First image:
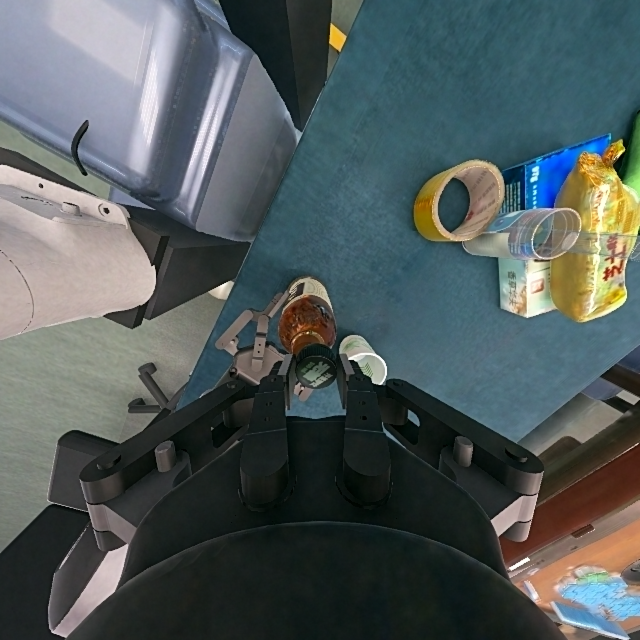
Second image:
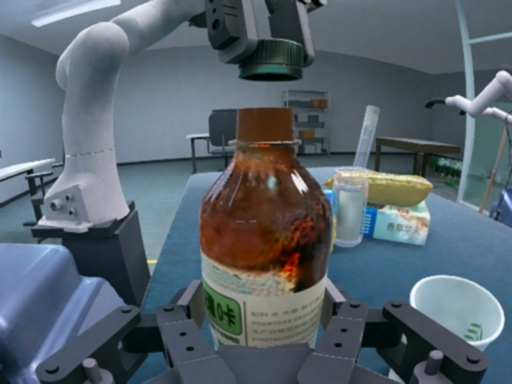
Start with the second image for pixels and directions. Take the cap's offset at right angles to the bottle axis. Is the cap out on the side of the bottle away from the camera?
Yes
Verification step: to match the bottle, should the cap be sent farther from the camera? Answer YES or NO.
NO
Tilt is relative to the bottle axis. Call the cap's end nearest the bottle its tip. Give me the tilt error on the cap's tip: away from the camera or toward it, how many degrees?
Away from the camera, 2°
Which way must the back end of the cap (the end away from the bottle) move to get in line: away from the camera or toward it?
Away from the camera
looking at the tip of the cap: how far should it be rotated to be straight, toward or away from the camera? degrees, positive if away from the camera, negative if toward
-2°
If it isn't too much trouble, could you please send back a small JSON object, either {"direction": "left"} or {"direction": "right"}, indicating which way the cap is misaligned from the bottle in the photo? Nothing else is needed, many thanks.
{"direction": "right"}
